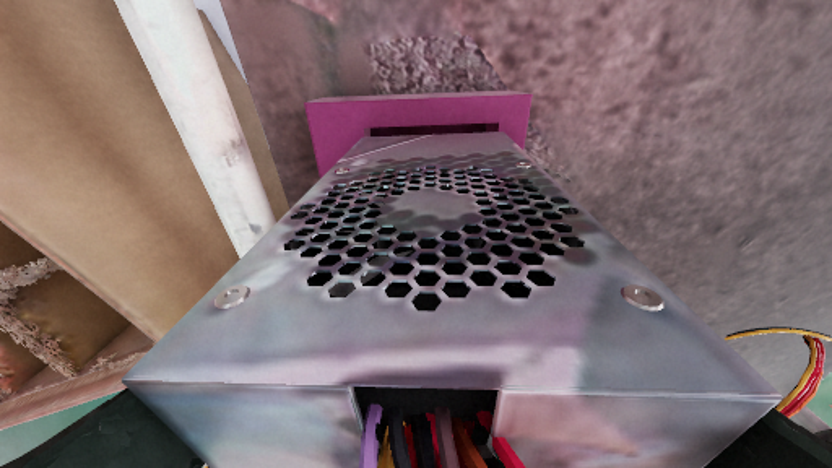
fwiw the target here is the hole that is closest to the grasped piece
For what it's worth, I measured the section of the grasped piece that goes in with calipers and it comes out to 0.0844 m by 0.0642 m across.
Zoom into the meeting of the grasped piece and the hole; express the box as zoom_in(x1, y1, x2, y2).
zoom_in(150, 18, 600, 468)
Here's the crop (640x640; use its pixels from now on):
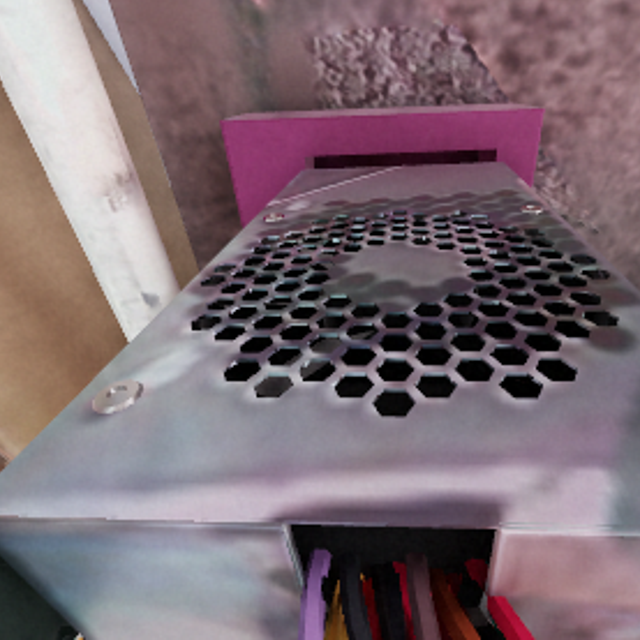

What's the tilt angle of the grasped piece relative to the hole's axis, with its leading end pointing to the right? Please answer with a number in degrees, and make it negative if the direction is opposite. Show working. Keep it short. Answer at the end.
Leading end at x=402, y=238
50 mm back along its center line: x=401, y=291
If it were straight, that would be at x=413, y=289
The difference has a component of 11.9 px to the left
At about 2.9 px/mm, that's 11.9 / 2.9 = 4.1 mm
Its tail end leans asin(4.1 / 50) = 5° that way, so its leading end points to the right
So: 5

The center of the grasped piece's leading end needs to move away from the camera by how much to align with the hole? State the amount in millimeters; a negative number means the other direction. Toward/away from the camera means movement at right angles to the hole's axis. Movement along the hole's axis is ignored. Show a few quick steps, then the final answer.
Leading end at x=402, y=238, hole at x=401, y=224
Gap along the axis ≈ 11.2 mm
Pushed straight in, it lands at x=400, y=230
Its miss has a component of 5.1 px further from the camera
Scale that way ≈ 2.01 px/mm
Offset = 5.1 / 2.01 = 2.5 mm
So: -2.5

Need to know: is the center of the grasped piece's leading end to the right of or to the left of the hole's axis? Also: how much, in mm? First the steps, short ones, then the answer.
Leading end at x=402, y=238, hole at x=401, y=224
Gap along the axis ≈ 11.2 mm
Pushed straight in, it lands at x=400, y=230
Its miss has a component of 1.8 px to the left
Scale that way ≈ 2.1 px/mm
Offset = 1.8 / 2.1 = 0.9 mm
So: Left, 0.9 mm

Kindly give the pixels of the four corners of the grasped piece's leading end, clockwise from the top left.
x=302, y=169, x=503, y=161, x=488, y=297, x=320, y=300

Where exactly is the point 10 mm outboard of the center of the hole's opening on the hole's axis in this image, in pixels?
x=402, y=232

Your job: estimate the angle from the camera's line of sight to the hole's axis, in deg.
19°

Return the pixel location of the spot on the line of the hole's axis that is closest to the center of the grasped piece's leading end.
x=403, y=233
